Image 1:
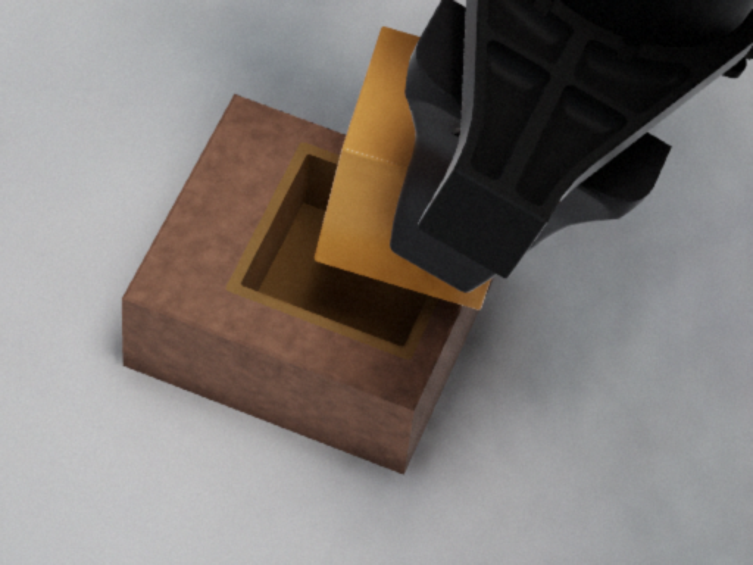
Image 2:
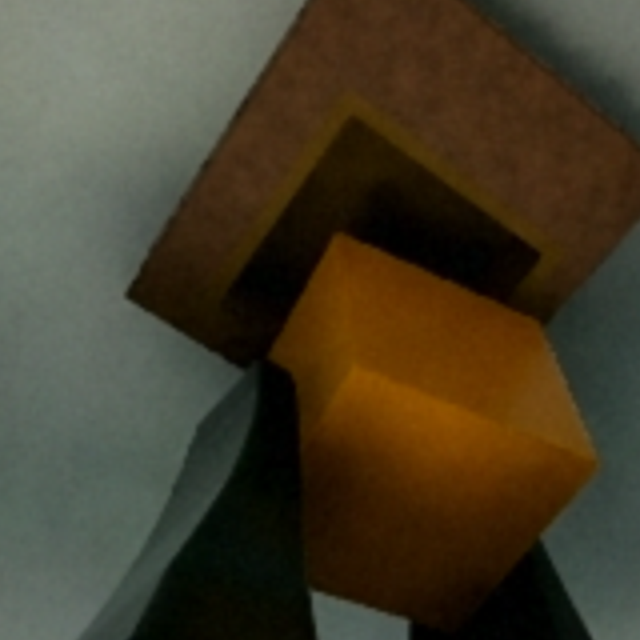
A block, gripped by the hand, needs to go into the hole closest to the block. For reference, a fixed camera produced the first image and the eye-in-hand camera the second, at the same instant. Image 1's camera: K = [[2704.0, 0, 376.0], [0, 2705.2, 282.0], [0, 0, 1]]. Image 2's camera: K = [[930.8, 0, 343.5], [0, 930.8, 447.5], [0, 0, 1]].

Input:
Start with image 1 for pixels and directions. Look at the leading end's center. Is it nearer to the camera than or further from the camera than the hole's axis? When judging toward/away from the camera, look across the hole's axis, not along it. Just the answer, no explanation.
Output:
further

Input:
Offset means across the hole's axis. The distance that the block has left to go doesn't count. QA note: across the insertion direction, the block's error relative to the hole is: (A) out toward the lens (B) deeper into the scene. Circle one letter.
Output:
B

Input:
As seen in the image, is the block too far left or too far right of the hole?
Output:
Too far right

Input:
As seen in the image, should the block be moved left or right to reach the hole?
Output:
Left

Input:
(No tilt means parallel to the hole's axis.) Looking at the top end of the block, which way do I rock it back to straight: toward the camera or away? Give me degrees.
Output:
Toward the camera, 6°

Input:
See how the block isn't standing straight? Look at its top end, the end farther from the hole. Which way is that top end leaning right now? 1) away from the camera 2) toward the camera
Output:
1

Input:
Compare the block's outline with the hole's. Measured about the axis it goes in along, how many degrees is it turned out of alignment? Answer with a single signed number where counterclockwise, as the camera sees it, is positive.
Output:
+8 degrees

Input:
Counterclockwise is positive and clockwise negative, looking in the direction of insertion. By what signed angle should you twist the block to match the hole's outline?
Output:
-8°

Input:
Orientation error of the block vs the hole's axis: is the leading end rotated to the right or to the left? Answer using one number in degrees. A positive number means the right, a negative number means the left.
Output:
-6

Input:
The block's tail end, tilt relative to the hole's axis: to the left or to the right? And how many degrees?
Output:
right, 6 degrees
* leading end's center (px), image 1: (414, 223)
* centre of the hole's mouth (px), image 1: (354, 248)
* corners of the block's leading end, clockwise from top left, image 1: (351, 138), (513, 186), (480, 312), (311, 261)
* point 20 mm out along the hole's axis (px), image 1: (359, 199)
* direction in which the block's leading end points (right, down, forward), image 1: [-0.18, 0.61, 0.77]
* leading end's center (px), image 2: (384, 366)
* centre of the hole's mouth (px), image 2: (377, 281)
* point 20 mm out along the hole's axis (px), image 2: (381, 327)
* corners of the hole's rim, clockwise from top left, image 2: (351, 111), (544, 255), (399, 423), (216, 306)
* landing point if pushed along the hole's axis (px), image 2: (384, 356)
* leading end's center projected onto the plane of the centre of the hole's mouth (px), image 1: (413, 233)
